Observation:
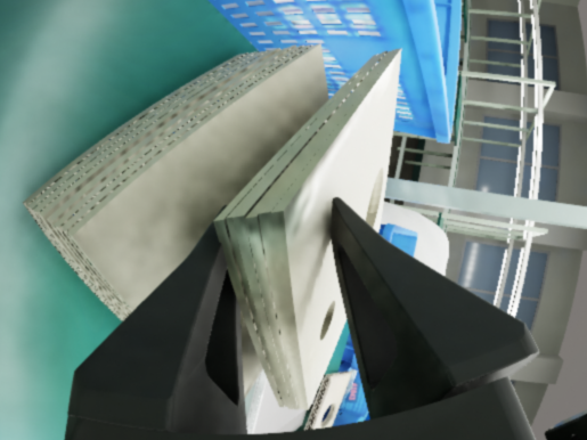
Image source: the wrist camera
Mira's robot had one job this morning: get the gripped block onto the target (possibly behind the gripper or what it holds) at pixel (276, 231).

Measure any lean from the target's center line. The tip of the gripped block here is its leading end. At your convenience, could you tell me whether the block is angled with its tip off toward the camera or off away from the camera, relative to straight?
Toward
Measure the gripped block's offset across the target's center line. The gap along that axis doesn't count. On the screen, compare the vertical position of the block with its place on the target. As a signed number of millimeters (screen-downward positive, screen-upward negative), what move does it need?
+9.2 mm
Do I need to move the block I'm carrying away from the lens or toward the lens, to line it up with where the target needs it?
I need to move it toward the lens.
